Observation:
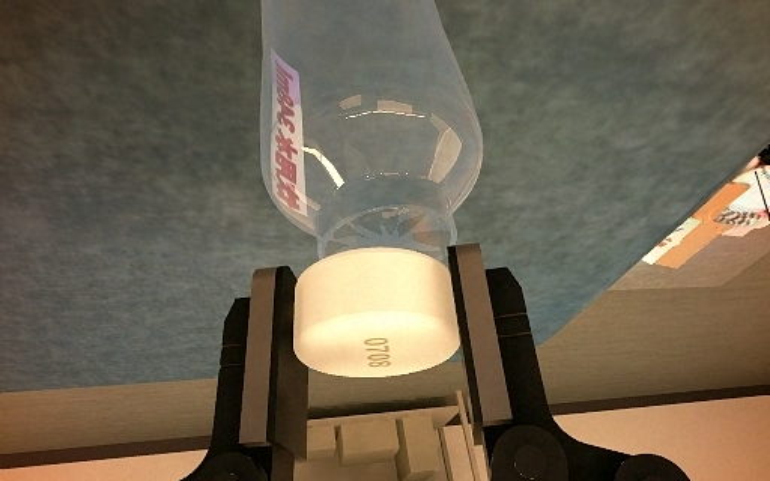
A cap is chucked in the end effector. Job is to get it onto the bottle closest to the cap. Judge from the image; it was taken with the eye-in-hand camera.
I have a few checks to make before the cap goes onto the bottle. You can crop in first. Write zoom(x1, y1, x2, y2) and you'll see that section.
zoom(190, 140, 500, 450)
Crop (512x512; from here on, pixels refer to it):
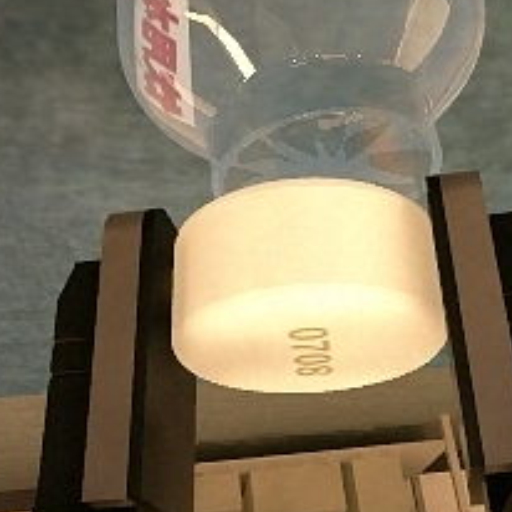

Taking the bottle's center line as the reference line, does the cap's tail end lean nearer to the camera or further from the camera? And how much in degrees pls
1° further

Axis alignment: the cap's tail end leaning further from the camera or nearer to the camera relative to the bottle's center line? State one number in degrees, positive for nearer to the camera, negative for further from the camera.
-1

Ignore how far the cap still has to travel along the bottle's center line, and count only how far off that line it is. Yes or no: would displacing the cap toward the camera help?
No

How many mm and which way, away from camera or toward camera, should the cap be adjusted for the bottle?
1.8 mm away from the camera.

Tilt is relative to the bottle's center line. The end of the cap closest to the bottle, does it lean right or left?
It leans right.

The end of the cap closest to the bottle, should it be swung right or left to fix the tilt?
It should be swung left.
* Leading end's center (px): (305, 239)
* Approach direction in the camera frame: [-0.14, -0.83, 0.54]
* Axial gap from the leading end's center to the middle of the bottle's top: 2.7 mm
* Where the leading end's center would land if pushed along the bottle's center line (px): (303, 222)
